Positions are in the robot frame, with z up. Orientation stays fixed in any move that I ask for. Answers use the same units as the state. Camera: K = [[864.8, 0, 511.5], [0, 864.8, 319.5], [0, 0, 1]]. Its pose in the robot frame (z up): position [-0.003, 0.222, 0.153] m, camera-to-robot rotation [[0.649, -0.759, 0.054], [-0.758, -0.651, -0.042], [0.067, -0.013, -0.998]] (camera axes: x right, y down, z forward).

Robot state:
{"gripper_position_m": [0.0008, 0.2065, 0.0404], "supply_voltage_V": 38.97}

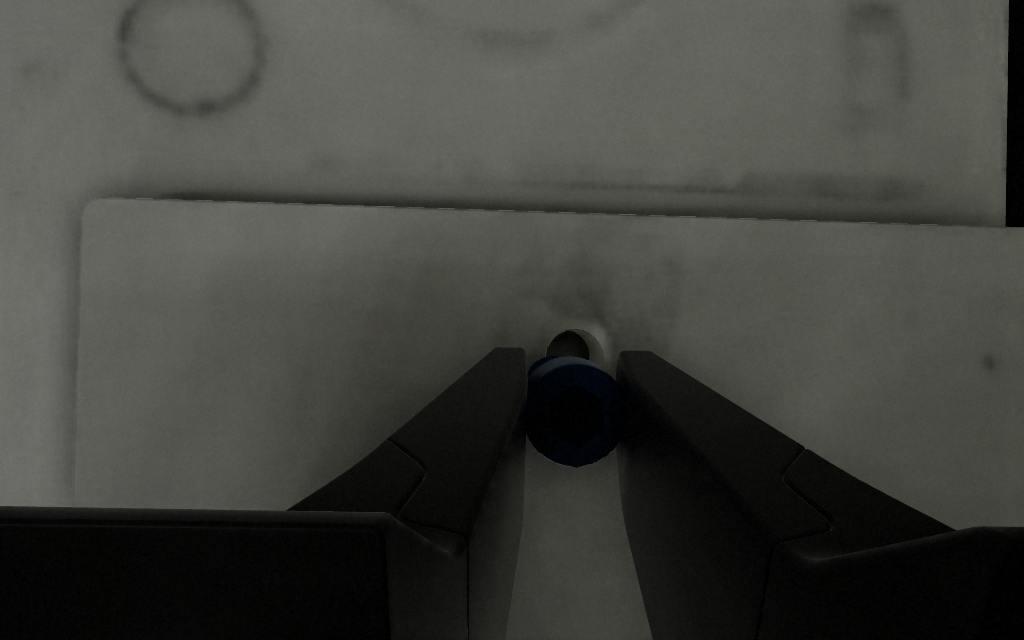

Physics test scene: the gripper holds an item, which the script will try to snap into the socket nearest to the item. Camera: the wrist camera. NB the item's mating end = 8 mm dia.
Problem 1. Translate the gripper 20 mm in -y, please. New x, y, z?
[0.0008, 0.1865, 0.0404]

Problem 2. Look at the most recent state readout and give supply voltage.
38.97 V

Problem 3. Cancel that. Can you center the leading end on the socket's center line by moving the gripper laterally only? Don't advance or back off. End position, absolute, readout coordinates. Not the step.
[0.0059, 0.2059, 0.0404]
